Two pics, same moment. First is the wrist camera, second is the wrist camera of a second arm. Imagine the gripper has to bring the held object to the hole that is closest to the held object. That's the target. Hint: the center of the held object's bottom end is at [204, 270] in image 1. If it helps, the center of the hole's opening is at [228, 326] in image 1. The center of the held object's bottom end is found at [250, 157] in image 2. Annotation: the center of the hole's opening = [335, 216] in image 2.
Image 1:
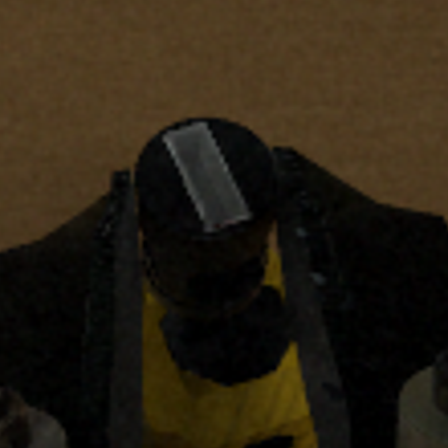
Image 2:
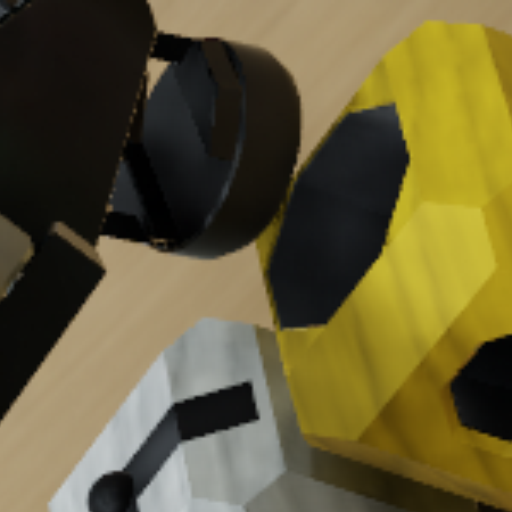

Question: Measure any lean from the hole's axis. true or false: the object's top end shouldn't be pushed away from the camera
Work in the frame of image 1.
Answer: false

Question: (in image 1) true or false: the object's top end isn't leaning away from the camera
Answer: true

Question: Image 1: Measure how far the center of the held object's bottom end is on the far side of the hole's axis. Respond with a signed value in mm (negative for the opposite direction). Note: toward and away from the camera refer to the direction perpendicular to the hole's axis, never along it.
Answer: 5

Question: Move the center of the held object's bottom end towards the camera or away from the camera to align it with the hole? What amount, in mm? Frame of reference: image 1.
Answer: towards, 5 mm

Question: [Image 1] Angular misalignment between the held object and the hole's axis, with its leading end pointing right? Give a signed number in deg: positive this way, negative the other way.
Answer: 0
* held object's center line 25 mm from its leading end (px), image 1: [206, 176]
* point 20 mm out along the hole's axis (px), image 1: [235, 240]
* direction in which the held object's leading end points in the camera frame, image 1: [0.06, 0.50, 0.86]
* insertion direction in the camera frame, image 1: [0.04, 0.63, 0.78]
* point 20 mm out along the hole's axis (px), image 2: [109, 138]
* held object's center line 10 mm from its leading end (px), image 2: [137, 136]
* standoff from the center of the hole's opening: 6 mm
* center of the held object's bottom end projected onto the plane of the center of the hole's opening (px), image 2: [313, 179]
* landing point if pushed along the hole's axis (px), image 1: [203, 293]
